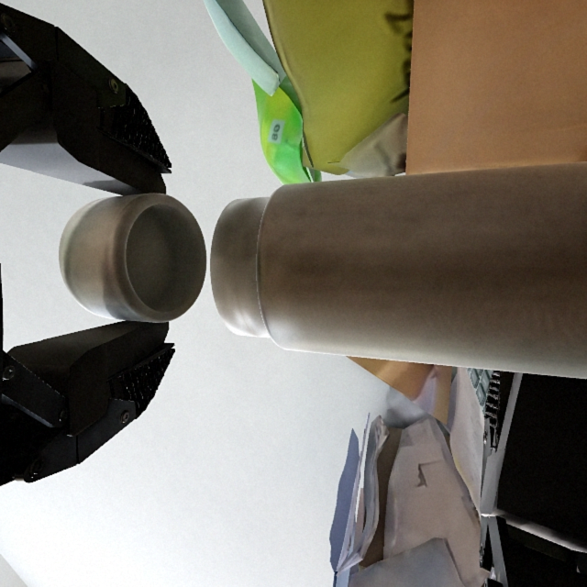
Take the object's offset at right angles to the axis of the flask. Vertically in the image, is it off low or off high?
High

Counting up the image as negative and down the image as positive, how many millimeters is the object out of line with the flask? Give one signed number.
-4.1 mm

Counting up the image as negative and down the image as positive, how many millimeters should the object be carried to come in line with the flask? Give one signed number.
+4.1 mm

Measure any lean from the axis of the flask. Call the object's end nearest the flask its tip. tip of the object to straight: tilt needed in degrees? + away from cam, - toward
+1.7°

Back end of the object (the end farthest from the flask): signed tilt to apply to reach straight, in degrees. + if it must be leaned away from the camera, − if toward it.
-1.7°

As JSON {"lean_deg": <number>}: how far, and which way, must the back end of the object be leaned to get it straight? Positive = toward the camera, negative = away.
{"lean_deg": 1.7}

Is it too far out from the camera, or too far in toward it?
Too far out from the camera, 12.9 mm.
